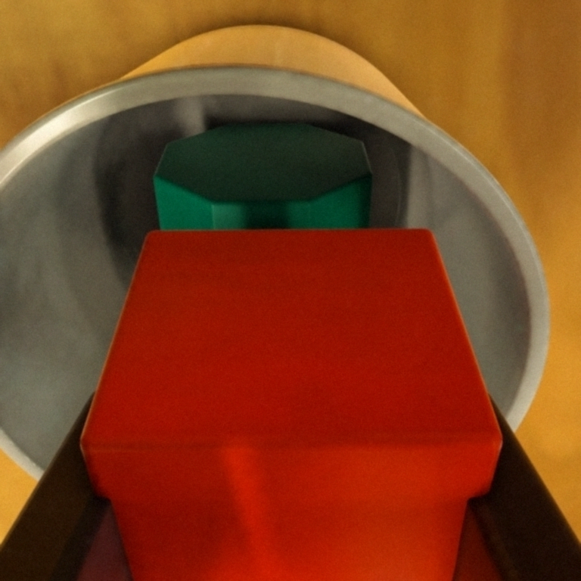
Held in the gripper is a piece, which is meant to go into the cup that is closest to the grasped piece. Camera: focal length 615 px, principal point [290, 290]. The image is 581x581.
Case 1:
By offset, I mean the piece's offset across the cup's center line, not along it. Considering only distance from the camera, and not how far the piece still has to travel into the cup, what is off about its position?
It is too close to the camera

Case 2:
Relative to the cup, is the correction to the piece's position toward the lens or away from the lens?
Away from the lens

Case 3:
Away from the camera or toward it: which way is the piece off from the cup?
toward

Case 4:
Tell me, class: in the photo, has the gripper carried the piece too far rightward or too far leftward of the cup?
It has carried it too far rightward.

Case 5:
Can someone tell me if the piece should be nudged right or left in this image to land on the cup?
It should be nudged left.

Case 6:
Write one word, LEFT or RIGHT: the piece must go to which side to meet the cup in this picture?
LEFT
